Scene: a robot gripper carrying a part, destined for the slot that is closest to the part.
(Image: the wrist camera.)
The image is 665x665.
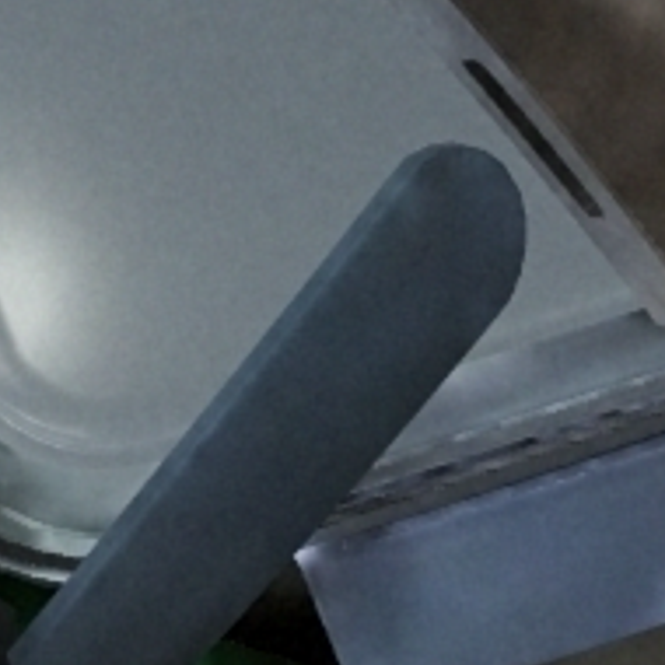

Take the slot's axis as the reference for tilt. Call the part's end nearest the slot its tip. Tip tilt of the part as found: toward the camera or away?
As found, the tip is tilted 4° away from the camera.
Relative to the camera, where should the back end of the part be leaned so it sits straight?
Away from the camera
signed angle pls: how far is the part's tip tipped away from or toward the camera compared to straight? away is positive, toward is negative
+4°
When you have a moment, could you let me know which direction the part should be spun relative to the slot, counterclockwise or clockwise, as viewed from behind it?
Counterclockwise
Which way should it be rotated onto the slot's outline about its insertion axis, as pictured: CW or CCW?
CCW
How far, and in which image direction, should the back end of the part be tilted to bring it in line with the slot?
3° to the left
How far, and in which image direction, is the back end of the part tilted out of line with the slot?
3° to the right
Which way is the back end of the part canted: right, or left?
It's canted right.
